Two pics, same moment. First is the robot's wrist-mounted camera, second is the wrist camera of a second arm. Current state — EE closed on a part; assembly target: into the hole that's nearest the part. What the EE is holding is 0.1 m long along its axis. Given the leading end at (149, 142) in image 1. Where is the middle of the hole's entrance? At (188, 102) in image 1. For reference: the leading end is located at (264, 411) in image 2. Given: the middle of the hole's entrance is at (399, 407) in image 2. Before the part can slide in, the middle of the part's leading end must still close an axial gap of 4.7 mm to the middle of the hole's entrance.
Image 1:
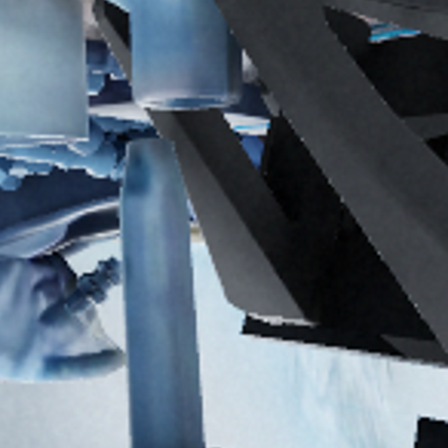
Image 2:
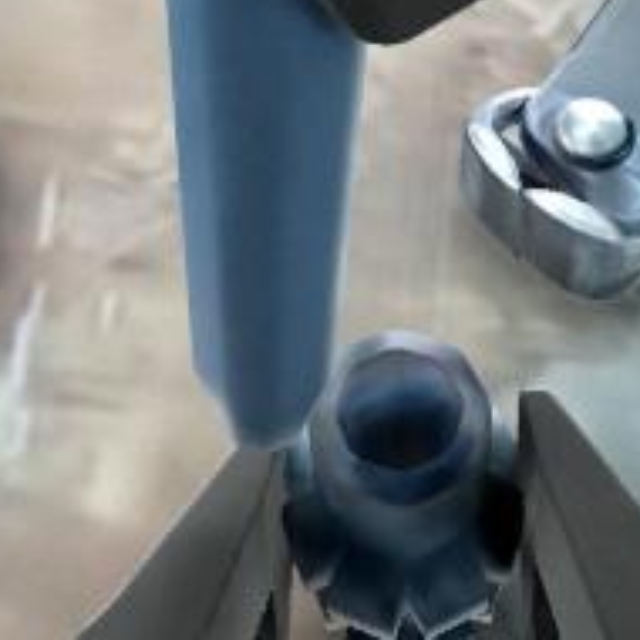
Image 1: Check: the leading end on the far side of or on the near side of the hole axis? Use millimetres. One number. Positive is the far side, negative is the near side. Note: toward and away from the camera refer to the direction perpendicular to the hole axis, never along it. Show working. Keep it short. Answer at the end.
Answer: Image 1: leading end at (149, 142), hole at (188, 102)
Image 2: leading end at (264, 411), hole at (399, 407)
Let g be the gap along the axis, d the offset away from image 1's camera, and s the offset to the right in image 1
s ≈ -5.7 mm
In image 1 it looks 5.8 mm out along the axis: 0.99 g + 0.13 d = 5.8
In image 2 it looks -10.5 mm across the axis (right is positive): -0.72 d + 0.69 s = -10.5
Solving: g = 4.7 mm, d = 9.1 mm
Answer: 9.1

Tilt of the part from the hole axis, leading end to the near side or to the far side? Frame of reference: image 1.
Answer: Far side

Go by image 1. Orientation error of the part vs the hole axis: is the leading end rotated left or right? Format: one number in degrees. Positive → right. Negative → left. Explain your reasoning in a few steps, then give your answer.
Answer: Leading end at (149, 142)
30 mm back along its center line: (162, 346)
If it were straight, that would be at (155, 343)
The difference has a component of 6.9 px right
At about 6.83 px/mm, that's 6.9 / 6.83 = 1.0 mm
Its back end leans asin(1.0 / 30) = 2° that way, so its leading end points left
Answer: -2
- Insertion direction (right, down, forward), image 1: [-0.03, -1.00, 0.04]
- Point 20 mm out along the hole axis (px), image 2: (394, 277)
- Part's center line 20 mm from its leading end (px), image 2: (266, 258)
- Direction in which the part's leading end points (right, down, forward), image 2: [-0.09, 0.72, 0.68]
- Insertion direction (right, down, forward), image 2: [0.01, 0.69, 0.73]
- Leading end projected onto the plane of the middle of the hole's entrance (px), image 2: (270, 438)
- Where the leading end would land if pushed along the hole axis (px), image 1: (148, 111)

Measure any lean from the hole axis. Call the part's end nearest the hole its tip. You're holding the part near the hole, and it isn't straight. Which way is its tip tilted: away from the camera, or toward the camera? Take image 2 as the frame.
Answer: toward

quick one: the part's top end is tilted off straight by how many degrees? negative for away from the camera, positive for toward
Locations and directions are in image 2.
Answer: -2°
